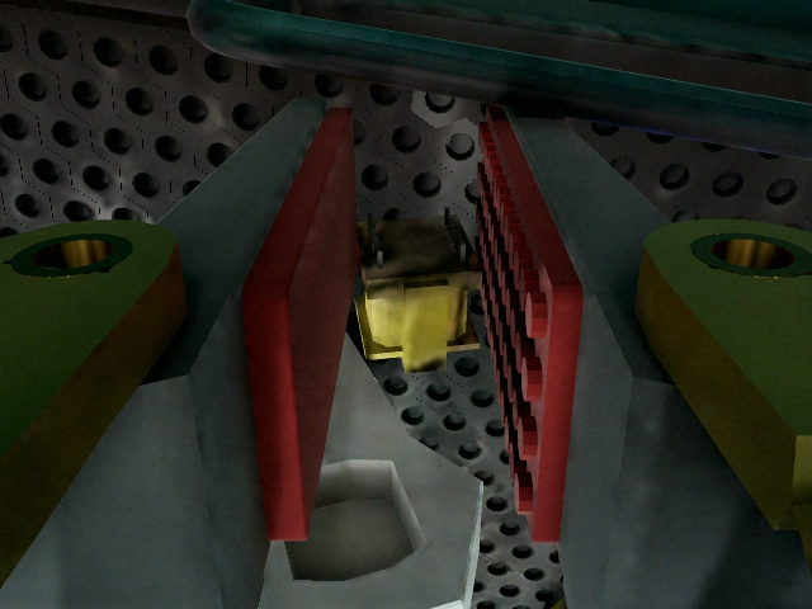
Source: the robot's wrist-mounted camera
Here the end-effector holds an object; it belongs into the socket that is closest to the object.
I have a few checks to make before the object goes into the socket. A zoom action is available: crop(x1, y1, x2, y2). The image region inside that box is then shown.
crop(170, 119, 660, 609)
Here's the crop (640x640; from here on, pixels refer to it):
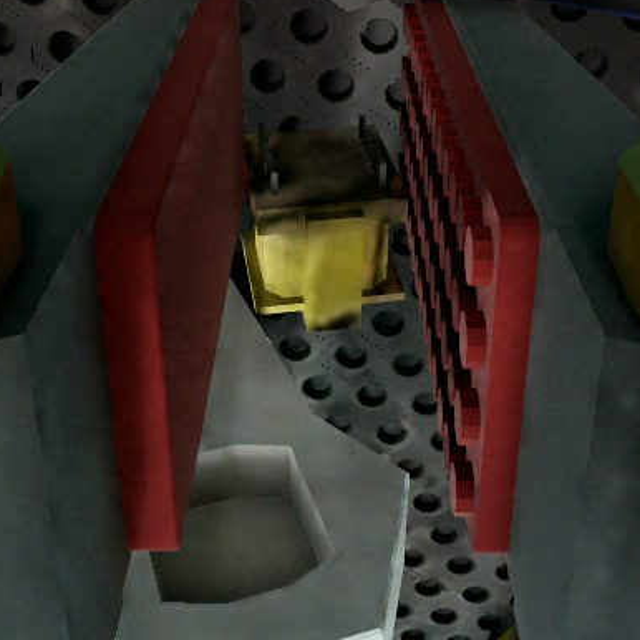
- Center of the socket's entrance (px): (230, 517)
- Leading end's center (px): (319, 278)
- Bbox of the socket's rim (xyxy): [134, 444, 331, 603]
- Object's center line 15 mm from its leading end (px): (319, 155)
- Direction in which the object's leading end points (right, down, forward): [0.00, 0.83, 0.56]
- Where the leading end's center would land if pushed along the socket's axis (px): (320, 487)
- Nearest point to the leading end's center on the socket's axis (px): (214, 306)
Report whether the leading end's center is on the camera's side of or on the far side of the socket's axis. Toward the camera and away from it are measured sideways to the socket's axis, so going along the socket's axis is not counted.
Far side
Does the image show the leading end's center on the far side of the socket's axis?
Yes
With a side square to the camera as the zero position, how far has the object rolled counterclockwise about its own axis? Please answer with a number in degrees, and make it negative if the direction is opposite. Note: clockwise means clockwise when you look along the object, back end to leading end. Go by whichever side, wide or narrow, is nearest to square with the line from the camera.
10
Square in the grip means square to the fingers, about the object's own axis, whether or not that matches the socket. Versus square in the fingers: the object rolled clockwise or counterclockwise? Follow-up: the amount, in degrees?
Counterclockwise, 10 deg
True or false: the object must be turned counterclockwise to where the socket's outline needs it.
True
